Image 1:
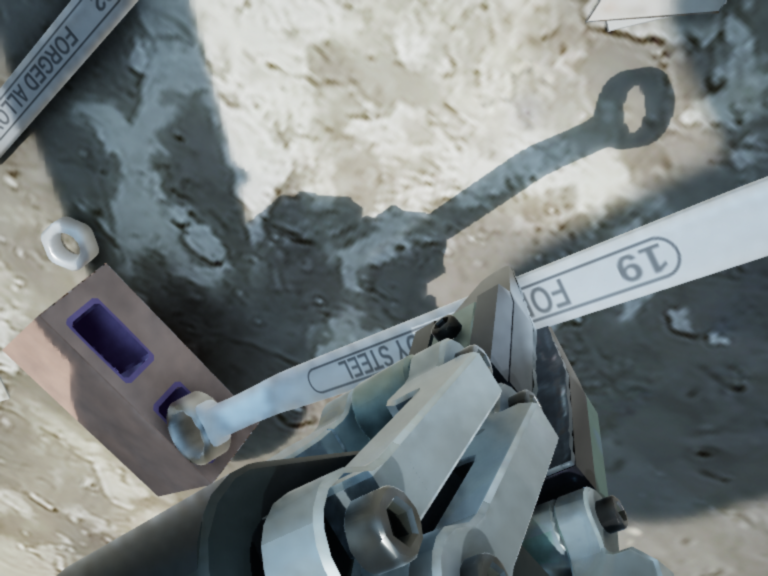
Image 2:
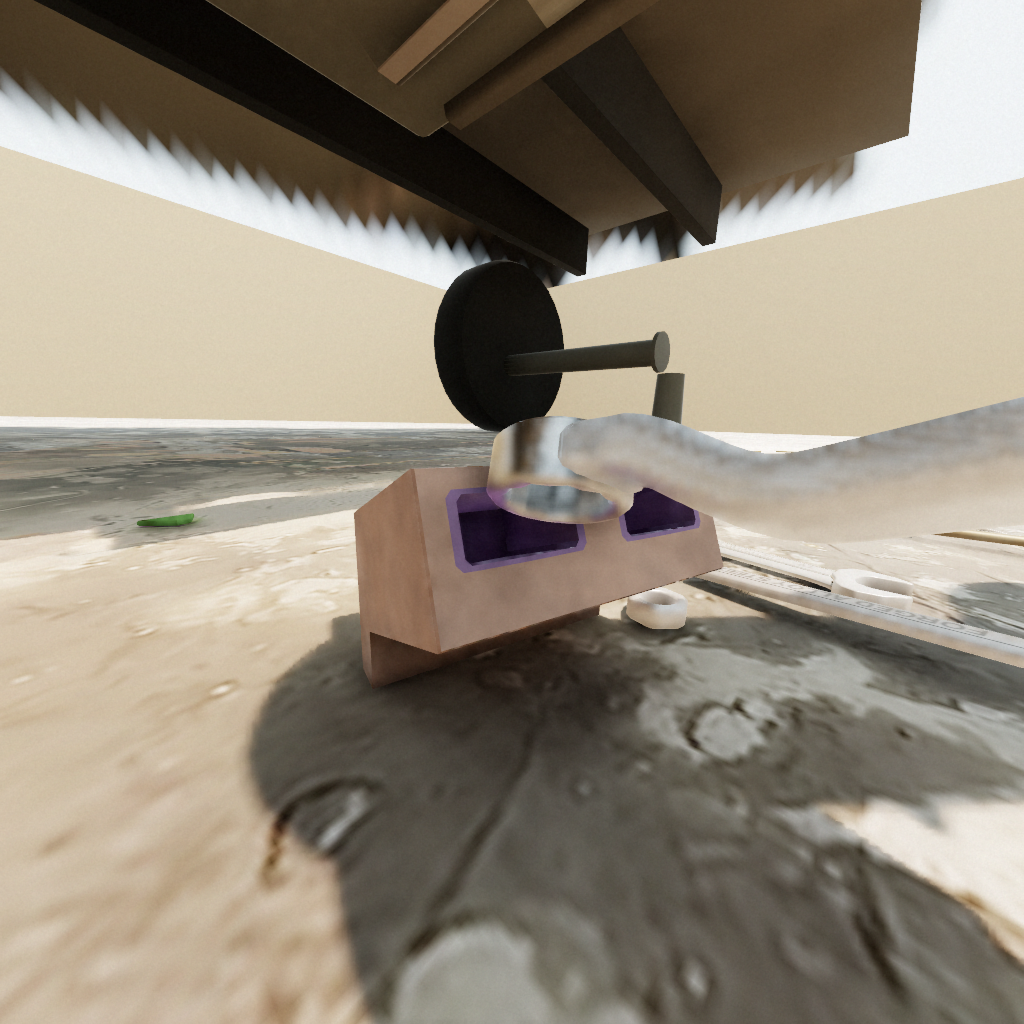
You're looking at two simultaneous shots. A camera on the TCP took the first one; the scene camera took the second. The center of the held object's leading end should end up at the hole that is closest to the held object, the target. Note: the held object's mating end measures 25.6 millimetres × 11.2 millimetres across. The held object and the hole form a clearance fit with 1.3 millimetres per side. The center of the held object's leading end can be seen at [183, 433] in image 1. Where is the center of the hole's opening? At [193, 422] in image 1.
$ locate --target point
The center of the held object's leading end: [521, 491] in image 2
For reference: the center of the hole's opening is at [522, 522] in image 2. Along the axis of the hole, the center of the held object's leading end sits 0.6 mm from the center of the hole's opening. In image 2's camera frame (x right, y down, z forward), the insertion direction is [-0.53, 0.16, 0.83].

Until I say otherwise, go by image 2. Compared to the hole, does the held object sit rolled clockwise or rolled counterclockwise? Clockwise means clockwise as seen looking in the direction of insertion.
Clockwise
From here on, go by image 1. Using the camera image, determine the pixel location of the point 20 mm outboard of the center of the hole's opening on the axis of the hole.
[218, 413]
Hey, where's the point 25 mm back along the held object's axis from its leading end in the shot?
[214, 422]
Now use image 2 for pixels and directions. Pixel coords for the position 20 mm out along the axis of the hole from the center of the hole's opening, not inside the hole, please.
[589, 505]
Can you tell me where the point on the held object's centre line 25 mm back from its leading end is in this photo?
[609, 458]
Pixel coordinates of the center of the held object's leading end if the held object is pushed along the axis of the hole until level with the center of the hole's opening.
[519, 492]
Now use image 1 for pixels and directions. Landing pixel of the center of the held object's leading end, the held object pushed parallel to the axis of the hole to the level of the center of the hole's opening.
[182, 433]
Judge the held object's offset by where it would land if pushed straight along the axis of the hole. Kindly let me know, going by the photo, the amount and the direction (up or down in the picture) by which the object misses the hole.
Down, 2.5 mm
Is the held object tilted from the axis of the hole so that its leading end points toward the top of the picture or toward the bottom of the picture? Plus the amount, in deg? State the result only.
0.2° up
